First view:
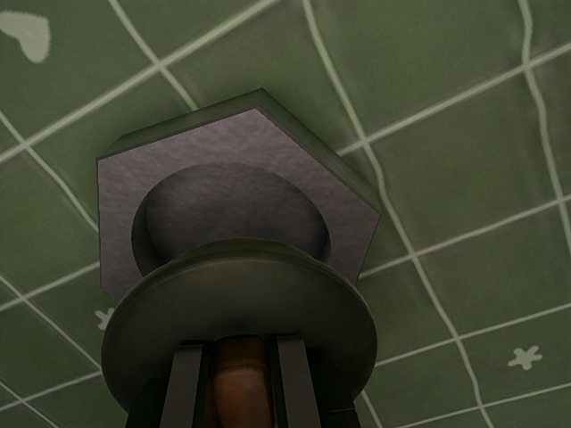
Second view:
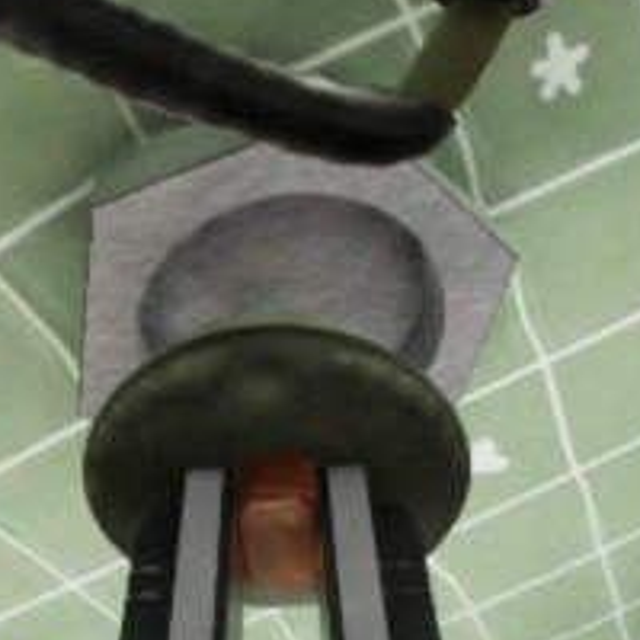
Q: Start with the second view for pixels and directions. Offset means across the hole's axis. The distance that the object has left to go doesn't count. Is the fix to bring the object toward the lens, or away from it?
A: Away from the lens, 2 mm.
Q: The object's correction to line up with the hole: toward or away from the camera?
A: Away
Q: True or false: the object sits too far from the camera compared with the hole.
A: False
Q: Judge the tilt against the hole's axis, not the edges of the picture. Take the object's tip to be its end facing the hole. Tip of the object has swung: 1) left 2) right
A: 2
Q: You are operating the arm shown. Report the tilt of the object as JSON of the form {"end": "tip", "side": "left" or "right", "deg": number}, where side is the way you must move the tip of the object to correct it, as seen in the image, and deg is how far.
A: {"end": "tip", "side": "left", "deg": 7.4}
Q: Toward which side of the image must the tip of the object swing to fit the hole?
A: Left
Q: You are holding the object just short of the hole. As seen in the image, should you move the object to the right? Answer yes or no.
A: Yes
